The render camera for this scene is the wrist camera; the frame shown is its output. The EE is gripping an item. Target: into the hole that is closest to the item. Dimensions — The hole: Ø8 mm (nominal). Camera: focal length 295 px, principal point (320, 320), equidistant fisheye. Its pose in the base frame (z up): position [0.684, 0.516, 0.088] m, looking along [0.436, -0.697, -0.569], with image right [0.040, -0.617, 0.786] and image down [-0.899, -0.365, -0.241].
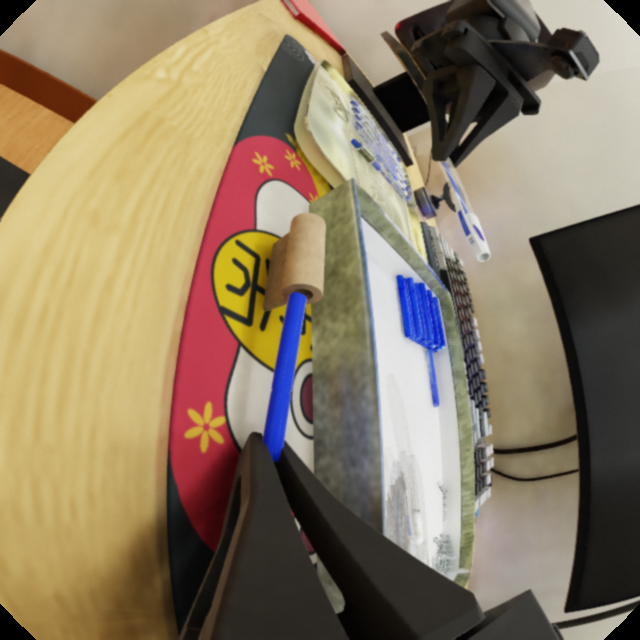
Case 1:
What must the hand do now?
Swing the item's back end 5° right and 3° towards the camera, pivoting on its leading end. Shift the item 0.0015 m right and 0.0023 m away from the camera. Then push it straight in.
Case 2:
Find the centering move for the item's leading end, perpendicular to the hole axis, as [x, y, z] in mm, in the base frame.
[0.0, -2.7, -0.5]
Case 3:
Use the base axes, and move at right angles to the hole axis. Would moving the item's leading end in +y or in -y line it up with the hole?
-y
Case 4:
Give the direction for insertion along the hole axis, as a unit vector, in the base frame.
[1.00, 0.00, 0.00]
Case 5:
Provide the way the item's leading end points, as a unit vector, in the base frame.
[0.99, -0.02, 0.10]
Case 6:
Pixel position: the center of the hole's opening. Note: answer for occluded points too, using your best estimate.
(302, 294)
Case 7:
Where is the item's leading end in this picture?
(297, 296)
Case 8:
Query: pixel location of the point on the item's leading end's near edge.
(298, 292)
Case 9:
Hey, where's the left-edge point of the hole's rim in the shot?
(291, 293)
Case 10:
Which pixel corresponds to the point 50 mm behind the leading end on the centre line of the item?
(273, 442)
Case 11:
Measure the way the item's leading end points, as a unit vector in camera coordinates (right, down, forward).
[0.13, -0.91, 0.39]
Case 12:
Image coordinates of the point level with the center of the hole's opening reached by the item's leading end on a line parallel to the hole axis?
(298, 291)
